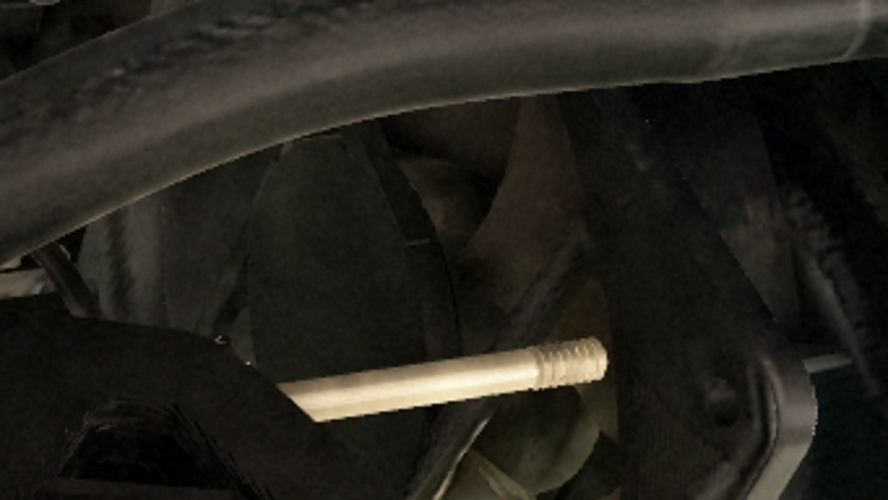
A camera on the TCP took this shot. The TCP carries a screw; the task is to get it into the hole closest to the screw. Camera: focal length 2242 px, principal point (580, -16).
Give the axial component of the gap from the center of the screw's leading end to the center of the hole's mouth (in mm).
13
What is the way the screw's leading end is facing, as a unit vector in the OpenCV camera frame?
[0.86, -0.04, 0.51]
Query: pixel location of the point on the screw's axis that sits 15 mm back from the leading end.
(433, 382)
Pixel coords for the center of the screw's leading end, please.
(599, 358)
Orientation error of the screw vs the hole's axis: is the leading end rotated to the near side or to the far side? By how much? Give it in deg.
1° to the near side
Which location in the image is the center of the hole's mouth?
(722, 403)
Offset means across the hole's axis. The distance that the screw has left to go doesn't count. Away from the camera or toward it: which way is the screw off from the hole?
toward
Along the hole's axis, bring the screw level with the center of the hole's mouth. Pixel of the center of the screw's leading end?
(730, 335)
